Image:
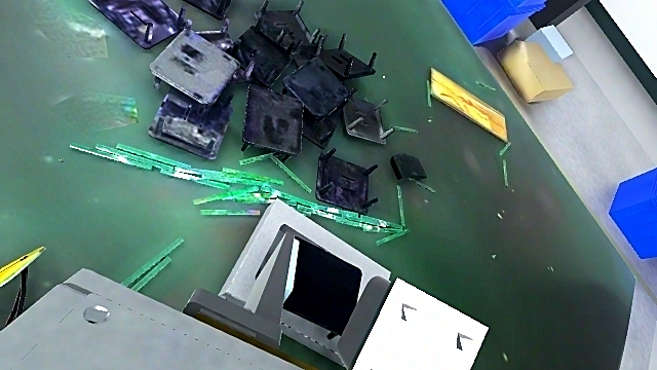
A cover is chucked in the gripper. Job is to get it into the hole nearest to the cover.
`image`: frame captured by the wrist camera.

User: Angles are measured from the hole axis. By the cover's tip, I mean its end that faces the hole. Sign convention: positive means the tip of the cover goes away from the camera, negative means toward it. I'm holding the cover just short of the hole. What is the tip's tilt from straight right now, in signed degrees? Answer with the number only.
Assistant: -3
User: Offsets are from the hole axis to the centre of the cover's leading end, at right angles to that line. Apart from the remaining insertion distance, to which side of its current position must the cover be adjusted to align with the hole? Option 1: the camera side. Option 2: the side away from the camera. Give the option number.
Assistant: 2
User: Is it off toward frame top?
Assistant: No
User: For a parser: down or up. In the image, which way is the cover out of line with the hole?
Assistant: down
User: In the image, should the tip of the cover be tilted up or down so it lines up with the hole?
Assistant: up
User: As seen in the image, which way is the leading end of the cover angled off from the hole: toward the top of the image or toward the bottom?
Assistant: bottom
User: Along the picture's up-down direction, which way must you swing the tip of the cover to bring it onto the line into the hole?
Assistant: Upward
